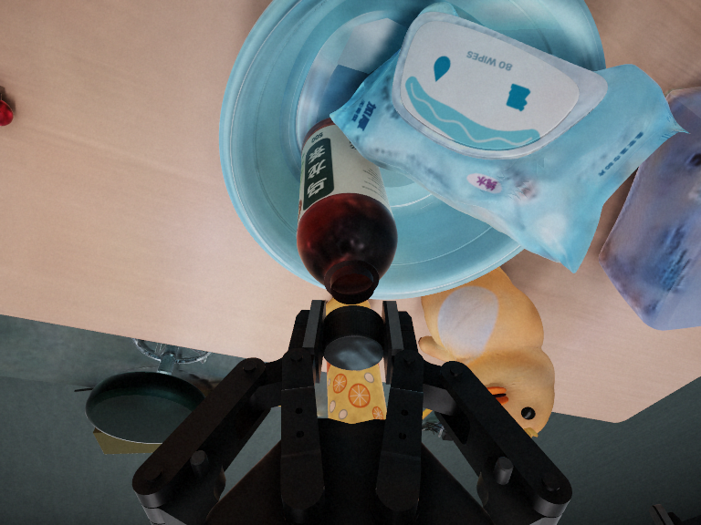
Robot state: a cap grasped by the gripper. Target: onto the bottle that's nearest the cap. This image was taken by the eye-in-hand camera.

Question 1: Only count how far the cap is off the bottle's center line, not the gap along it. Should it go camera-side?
No.
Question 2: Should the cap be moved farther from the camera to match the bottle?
Yes
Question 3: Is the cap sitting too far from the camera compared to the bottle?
No
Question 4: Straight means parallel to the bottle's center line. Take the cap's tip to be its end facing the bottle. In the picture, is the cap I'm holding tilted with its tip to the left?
No
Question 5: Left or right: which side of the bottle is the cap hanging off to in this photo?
left
